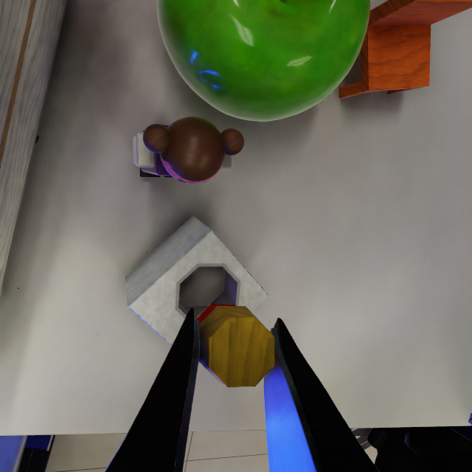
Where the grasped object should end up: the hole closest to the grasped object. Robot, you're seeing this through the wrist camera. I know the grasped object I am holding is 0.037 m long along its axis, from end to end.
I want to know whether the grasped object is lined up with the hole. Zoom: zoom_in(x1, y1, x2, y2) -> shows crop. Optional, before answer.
zoom_in(70, 202, 340, 472)
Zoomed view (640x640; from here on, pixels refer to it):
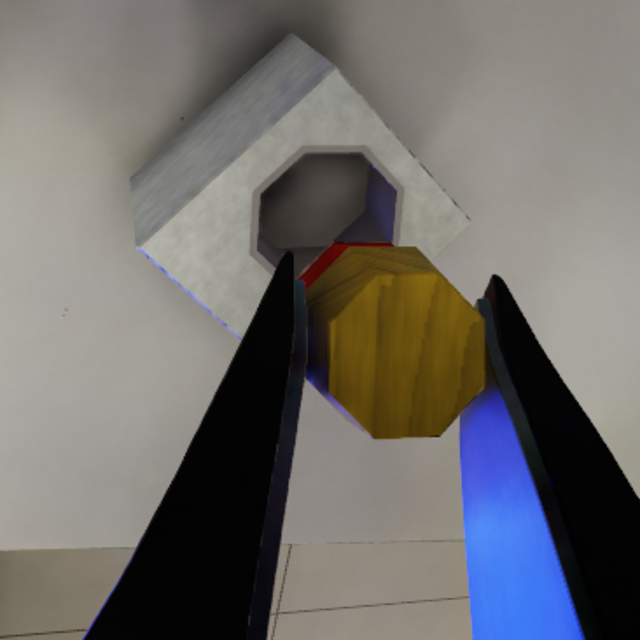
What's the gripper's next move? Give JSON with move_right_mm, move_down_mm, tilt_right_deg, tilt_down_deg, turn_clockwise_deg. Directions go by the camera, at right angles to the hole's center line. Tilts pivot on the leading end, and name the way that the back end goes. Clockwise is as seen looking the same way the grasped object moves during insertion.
{"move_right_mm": 3.7, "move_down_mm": -1.7, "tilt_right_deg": 6, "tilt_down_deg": 20, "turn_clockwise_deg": 0}
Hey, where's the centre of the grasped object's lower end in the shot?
[358, 310]
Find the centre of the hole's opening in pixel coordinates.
[328, 220]
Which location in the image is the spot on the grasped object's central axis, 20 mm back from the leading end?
[381, 331]
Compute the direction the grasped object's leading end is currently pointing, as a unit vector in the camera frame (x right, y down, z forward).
[-0.20, 0.13, 0.97]
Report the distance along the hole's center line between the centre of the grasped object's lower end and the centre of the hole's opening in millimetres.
33.3 mm
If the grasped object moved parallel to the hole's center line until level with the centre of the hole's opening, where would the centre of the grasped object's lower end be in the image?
[310, 231]
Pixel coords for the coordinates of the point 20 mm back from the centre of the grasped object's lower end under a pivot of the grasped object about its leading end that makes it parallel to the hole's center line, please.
[399, 378]
